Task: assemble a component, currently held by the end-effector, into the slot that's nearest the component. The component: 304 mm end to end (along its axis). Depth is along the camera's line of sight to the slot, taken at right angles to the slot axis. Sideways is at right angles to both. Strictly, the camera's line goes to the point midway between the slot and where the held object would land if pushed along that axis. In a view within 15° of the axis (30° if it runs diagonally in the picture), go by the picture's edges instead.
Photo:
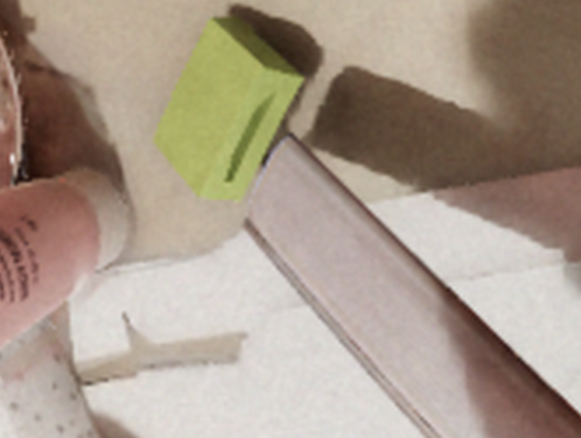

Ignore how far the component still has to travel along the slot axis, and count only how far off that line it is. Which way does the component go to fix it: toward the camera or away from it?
Away from the camera, 11.2 mm.
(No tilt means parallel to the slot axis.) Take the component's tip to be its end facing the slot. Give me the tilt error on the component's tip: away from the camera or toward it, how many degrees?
Away from the camera, 2°
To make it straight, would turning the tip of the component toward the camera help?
Yes
